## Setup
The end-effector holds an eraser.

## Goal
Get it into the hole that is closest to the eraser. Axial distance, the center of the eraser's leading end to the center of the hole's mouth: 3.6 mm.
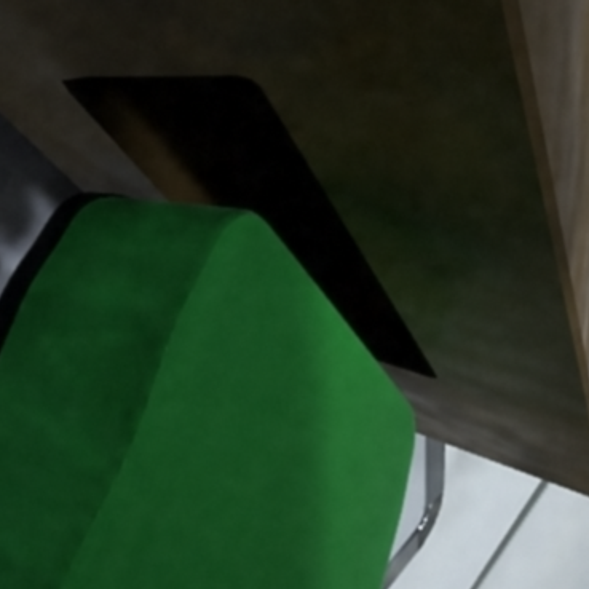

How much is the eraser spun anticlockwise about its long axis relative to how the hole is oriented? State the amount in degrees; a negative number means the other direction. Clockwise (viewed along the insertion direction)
1

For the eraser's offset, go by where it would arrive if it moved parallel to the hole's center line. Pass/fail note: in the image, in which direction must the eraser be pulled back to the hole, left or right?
Left

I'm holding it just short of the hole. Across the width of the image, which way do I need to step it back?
To the left.

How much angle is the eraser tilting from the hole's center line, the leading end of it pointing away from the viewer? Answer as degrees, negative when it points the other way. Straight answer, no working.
1

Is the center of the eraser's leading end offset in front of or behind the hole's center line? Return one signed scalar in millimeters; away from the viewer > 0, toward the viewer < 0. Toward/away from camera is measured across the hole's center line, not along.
7.6

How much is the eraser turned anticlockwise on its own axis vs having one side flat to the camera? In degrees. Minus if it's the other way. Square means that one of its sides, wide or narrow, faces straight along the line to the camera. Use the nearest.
31
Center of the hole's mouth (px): (277, 251)
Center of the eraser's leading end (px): (274, 308)
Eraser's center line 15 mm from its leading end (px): (221, 447)
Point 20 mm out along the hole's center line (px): (194, 446)
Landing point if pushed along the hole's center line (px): (286, 278)
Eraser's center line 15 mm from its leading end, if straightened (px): (218, 446)
